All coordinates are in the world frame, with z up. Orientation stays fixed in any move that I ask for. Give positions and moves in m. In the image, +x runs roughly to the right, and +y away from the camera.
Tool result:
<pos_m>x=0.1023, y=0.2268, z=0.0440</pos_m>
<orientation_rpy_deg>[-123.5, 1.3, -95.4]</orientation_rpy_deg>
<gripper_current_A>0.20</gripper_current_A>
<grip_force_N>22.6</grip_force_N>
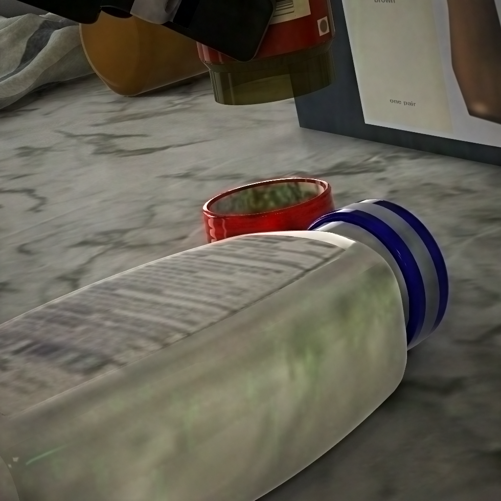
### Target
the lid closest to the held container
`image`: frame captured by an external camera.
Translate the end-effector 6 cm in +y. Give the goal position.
x=0.1023, y=0.2868, z=0.0440
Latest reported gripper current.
0.20 A
